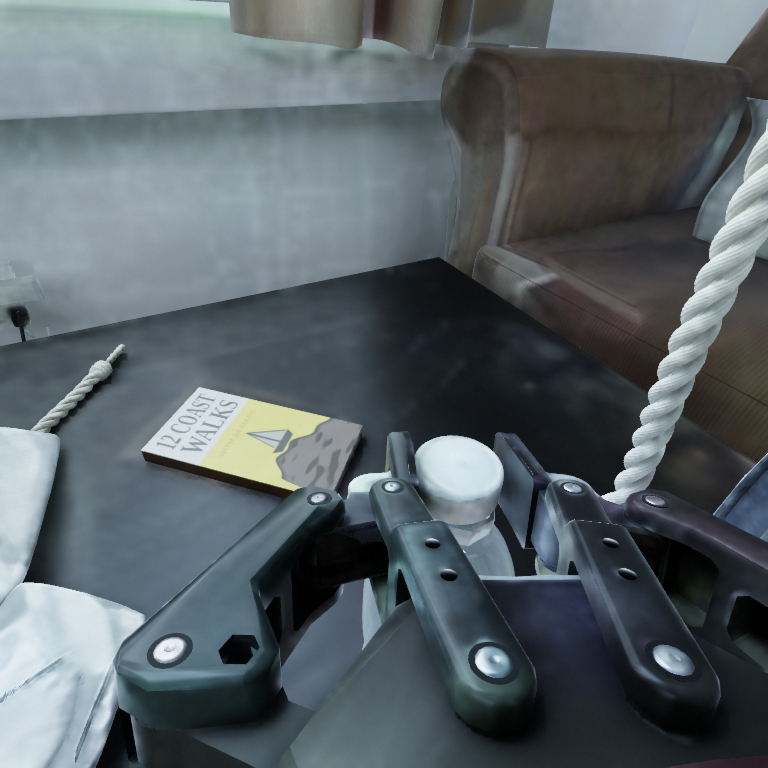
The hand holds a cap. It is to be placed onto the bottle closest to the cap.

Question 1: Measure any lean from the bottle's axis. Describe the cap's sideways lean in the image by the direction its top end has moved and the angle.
Left, 2.4°

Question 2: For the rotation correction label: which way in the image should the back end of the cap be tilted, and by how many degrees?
Right, 2.4°

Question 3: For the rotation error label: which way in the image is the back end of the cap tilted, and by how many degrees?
Left, 2.4°

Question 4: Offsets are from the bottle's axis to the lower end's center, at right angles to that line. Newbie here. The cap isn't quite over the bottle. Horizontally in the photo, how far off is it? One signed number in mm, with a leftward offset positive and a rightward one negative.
+3.1 mm

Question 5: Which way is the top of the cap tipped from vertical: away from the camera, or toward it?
away
